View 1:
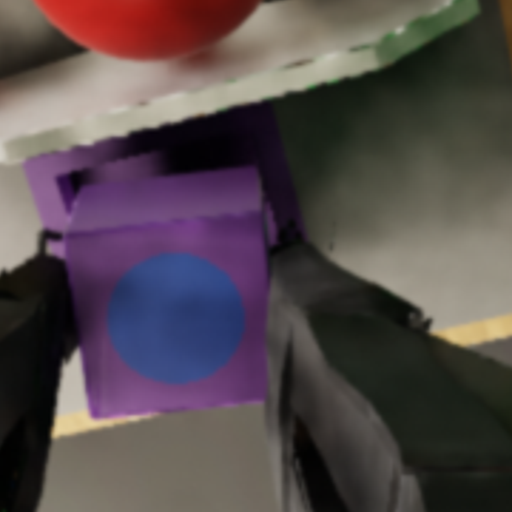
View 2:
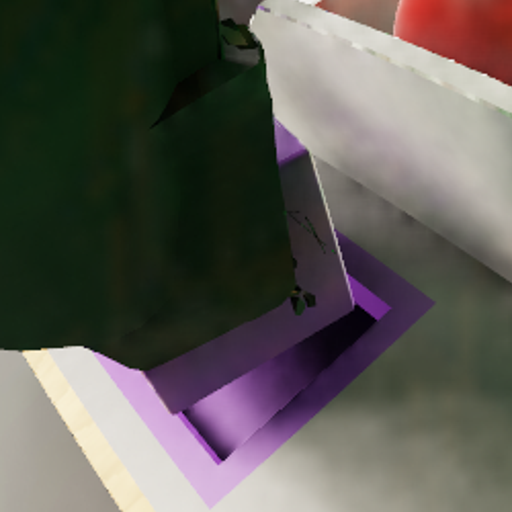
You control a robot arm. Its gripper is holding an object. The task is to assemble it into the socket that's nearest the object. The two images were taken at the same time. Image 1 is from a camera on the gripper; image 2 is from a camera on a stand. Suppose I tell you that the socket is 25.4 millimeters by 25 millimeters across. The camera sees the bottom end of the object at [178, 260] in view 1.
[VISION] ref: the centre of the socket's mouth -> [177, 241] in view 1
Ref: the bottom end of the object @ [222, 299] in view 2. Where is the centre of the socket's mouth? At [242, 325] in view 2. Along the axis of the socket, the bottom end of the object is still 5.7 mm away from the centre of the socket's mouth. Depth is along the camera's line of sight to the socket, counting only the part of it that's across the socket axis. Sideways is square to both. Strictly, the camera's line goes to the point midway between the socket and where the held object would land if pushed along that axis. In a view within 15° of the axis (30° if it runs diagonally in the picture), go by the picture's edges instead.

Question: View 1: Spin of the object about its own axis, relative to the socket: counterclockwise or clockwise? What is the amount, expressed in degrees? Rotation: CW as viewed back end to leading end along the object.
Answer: Clockwise, 7 degrees
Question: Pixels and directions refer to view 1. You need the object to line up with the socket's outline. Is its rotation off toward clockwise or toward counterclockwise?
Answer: It's off toward clockwise.
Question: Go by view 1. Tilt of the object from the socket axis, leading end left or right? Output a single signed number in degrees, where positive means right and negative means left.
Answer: 0
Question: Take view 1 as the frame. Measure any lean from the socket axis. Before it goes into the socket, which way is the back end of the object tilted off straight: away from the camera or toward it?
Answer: The back end is tilted 8° toward the camera.
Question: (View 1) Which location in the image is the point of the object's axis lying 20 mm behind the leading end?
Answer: [175, 313]
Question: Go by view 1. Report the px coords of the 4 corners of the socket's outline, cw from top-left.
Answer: [54, 175], [251, 129], [297, 306], [107, 346]
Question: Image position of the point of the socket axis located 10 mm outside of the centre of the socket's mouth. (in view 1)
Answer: [174, 275]
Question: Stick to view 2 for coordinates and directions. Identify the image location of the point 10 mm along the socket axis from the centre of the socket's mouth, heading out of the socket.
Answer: [203, 274]
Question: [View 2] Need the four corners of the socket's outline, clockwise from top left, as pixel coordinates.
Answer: [116, 337], [264, 209], [391, 311], [215, 467]
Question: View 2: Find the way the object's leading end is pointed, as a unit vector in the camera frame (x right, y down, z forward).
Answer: [0.29, 0.57, 0.77]
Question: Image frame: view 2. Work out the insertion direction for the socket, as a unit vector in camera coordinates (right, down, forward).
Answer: [0.42, 0.51, 0.75]
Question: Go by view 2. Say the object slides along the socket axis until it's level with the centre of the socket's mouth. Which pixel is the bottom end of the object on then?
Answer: [243, 327]
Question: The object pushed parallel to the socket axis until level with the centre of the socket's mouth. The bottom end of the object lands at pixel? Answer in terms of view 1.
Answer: [180, 241]
